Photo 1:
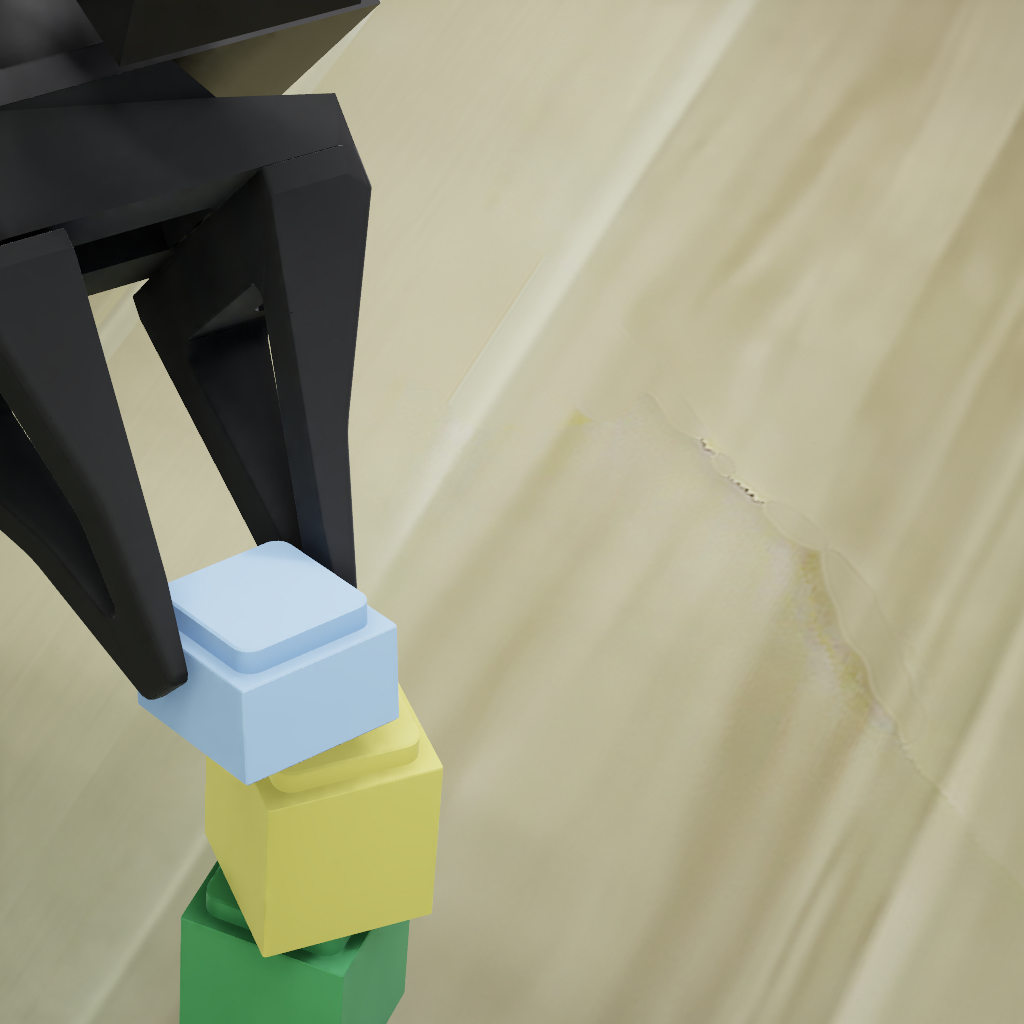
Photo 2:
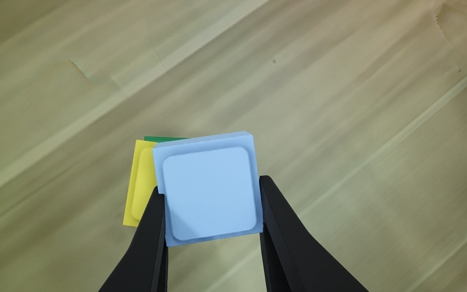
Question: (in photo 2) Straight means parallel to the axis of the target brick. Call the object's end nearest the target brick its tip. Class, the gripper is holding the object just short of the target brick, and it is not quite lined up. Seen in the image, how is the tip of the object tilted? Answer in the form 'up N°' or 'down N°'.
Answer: up 13°
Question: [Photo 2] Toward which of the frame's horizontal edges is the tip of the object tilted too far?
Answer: Toward the top edge
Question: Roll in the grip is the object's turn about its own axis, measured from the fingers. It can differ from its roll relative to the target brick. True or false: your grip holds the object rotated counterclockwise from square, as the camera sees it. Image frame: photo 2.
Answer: True
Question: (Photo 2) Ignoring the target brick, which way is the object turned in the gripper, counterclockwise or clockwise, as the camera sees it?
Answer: It's turned counterclockwise in the gripper.
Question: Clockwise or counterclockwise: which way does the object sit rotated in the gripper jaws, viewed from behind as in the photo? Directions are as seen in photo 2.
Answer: Counterclockwise
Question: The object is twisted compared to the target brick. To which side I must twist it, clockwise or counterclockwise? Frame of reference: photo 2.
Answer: Clockwise
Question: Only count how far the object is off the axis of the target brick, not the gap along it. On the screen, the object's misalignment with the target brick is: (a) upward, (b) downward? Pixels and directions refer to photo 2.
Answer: (a) upward
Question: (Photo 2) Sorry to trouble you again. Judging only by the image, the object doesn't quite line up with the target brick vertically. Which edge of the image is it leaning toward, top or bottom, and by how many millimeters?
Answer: Top, 1.9 mm
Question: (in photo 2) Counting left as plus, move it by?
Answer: 12.1 mm
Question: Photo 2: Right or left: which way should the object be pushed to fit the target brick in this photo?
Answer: It should be pushed to the left.
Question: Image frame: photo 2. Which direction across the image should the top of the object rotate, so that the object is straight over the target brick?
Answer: Right
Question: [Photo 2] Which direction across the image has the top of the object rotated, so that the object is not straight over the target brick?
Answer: Left
